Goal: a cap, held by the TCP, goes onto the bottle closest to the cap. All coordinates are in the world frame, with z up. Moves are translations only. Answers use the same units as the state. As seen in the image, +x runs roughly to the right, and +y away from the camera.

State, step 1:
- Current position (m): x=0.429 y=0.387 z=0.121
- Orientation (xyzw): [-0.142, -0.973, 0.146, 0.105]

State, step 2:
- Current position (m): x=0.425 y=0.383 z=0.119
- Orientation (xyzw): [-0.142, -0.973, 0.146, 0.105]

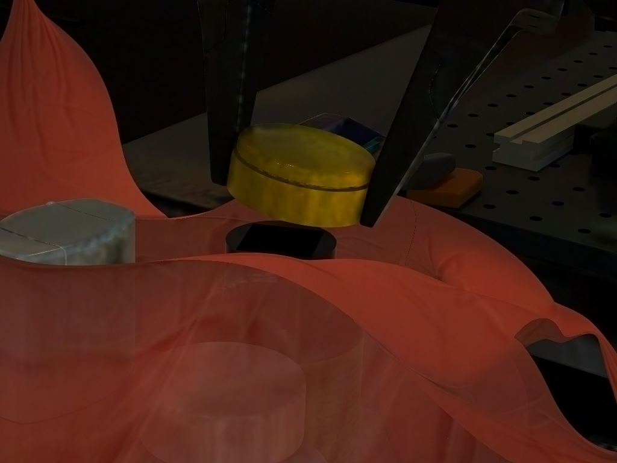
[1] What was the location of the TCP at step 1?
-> x=0.429 y=0.387 z=0.121
